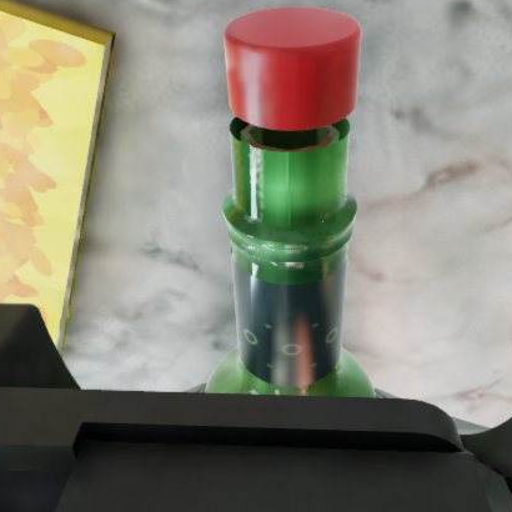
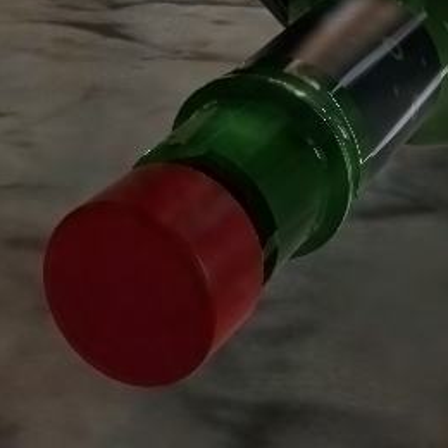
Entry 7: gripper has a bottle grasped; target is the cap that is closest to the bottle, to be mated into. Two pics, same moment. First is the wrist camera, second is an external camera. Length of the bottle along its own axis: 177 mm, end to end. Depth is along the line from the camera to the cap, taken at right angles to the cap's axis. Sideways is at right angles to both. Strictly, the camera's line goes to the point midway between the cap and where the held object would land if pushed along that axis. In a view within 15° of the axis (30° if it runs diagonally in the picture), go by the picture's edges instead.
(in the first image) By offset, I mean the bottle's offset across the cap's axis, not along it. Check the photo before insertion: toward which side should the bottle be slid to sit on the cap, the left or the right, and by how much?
The right, 1 mm
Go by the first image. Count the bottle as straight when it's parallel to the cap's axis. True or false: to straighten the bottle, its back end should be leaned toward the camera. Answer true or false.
false
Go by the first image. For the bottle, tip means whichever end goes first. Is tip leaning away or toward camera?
away
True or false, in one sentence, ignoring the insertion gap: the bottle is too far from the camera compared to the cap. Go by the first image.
False, it is not too far from the camera.
